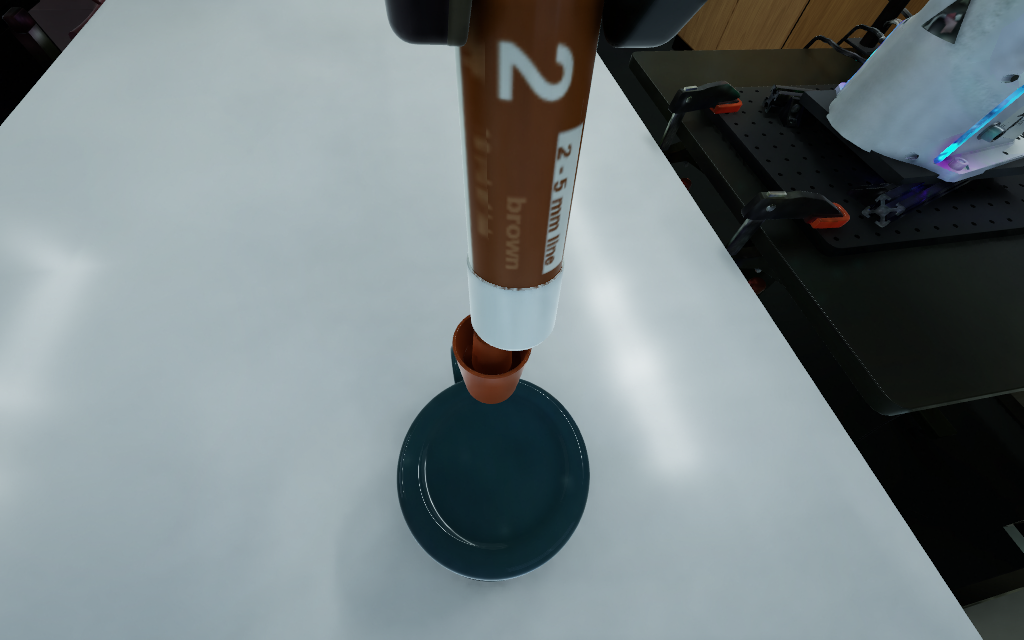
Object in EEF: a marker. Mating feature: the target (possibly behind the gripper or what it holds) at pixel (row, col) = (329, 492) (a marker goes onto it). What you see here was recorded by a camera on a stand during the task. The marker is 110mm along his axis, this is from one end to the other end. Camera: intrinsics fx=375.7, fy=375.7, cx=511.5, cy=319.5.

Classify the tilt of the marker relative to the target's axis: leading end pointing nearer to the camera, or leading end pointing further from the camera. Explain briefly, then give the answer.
If it were straight, the marker would be seen about 32° from end-on
It's seen about 43° from end-on
Its tail end leans 43 - 32 = 11° further from the camera, so its leading end points nearer to the camera
Answer: Nearer
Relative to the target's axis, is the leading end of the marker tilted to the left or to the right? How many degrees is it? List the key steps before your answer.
Leading end at [512, 320]
50 mm back along its center line: [528, 26]
If it were straight, that would be at [543, 56]
The difference has a component of 15.6 px to the left
At about 9.21 px/mm, that's 15.6 / 9.21 = 1.7 mm
Its tail end leans asin(1.7 / 50) = 2° that way, so its leading end points to the right
Answer: 2 degrees right
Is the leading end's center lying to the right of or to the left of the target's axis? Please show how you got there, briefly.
Leading end at [512, 320], target at [492, 329]
Gap along the axis ≈ 4.7 mm
Pushed straight on, it lands at [511, 331]
Its miss has a component of 19.0 px to the right
Scale that way ≈ 4.47 px/mm
Offset = 19.0 / 4.47 = 4.3 mm
Answer: Right
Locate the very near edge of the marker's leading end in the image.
[511, 353]
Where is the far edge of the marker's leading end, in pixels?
[514, 292]
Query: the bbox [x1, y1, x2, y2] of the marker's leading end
[471, 292, 554, 353]
